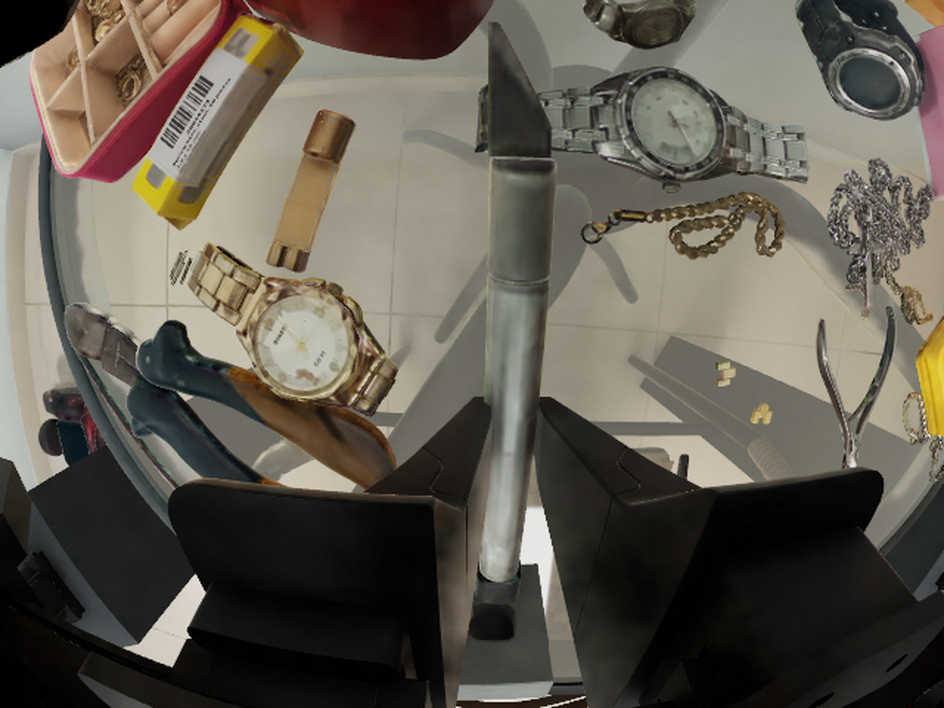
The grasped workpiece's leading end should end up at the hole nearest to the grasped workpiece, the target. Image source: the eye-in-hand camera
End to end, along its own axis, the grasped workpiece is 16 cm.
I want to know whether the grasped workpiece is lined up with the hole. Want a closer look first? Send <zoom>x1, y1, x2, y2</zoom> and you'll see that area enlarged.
<zoom>310, 480, 530, 700</zoom>
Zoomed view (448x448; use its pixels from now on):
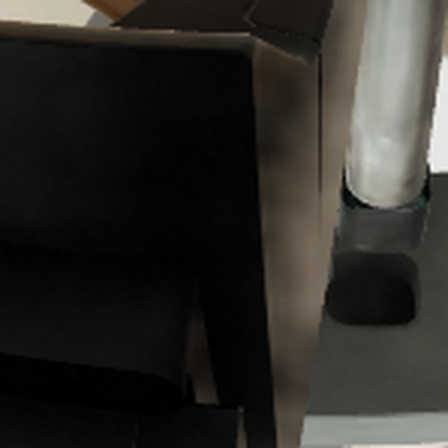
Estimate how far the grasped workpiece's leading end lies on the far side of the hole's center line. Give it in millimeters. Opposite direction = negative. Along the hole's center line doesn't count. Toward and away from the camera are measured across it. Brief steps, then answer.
Leading end at (381, 223), hole at (372, 288)
Gap along the axis ≈ 21.0 mm
Pushed straight in, it lands at (374, 278)
Its miss has a component of 10.1 px to the far side
Scale that way ≈ 4.49 px/mm
Offset = 10.1 / 4.49 = 2.2 mm
Answer: +2.2
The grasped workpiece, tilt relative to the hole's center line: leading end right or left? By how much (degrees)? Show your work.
Leading end at (381, 223)
50 mm back along its center line: (398, 22)
If it were straight, that would be at (403, 29)
The difference has a component of 6.2 px left
At about 7.57 px/mm, that's 6.2 / 7.57 = 0.8 mm
Its back end leans asin(0.8 / 50) = 1° that way, so its leading end points right
Answer: right, 1°
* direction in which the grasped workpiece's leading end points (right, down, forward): [-0.01, 0.89, 0.46]
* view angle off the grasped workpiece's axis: 33°
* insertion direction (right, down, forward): [-0.02, 0.87, 0.48]
